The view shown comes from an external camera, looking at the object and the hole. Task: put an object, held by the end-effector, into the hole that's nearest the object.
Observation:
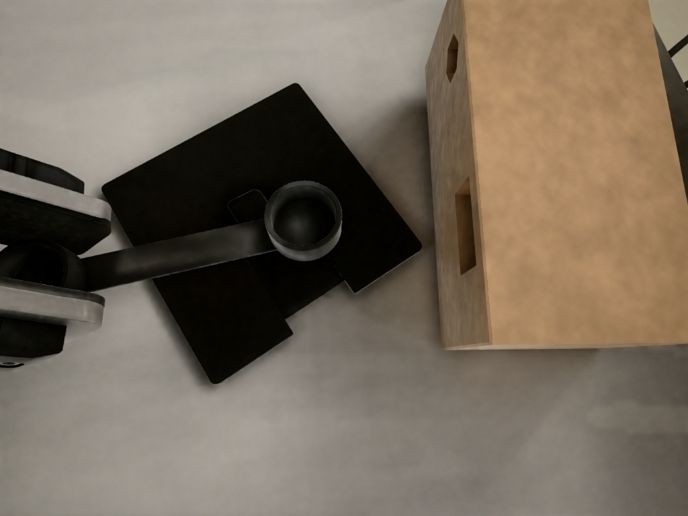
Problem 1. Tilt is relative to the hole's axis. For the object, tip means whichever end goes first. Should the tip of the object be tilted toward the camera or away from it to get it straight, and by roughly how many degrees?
Toward the camera, 5°
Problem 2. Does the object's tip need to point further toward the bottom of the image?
Yes
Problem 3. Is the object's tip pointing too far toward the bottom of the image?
No
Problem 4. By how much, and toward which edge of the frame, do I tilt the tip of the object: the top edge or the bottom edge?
13° toward the bottom edge
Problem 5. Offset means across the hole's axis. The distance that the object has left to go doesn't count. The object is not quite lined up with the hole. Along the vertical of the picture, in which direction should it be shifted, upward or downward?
Downward
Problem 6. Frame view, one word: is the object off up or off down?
up
